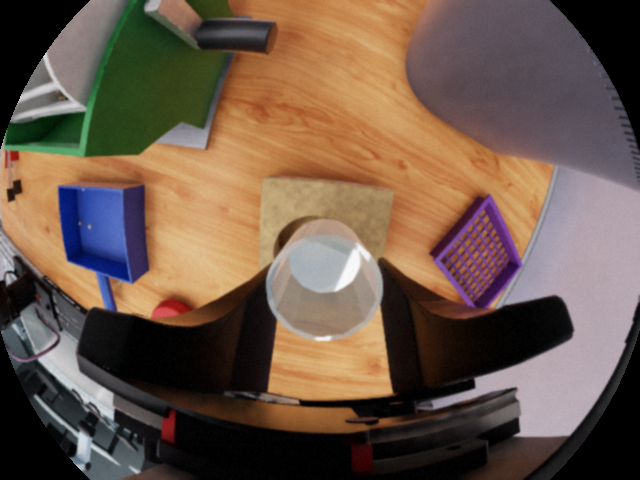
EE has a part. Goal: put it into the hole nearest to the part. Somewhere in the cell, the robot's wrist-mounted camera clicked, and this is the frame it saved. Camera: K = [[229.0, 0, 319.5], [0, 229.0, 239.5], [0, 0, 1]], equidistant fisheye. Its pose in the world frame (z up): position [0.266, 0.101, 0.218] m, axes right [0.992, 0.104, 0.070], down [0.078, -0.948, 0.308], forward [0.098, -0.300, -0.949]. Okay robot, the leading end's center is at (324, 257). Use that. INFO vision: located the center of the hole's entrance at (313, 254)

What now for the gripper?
Swing the part's back end 4° right and 7° to the far side, pivoting on its leading end. Shift the part 8.3 mm left and 1.7 mm to the near side. Then slide it straight in.
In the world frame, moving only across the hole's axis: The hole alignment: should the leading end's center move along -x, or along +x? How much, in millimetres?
-x, 8.5 mm
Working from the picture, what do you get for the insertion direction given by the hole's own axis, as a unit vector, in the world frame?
[0.00, 0.00, -1.00]
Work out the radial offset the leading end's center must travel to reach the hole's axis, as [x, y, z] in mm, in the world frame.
[-8.5, -0.5, 0.0]
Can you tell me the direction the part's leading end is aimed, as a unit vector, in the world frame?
[0.10, -0.10, -0.99]
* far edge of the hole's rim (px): (319, 289)
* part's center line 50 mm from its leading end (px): (324, 281)
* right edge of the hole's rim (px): (352, 247)
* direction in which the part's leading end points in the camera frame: [0.02, -0.20, 0.98]
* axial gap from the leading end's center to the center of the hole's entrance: 5.0 mm
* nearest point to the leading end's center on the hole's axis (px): (313, 257)
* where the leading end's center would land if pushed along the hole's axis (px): (323, 255)
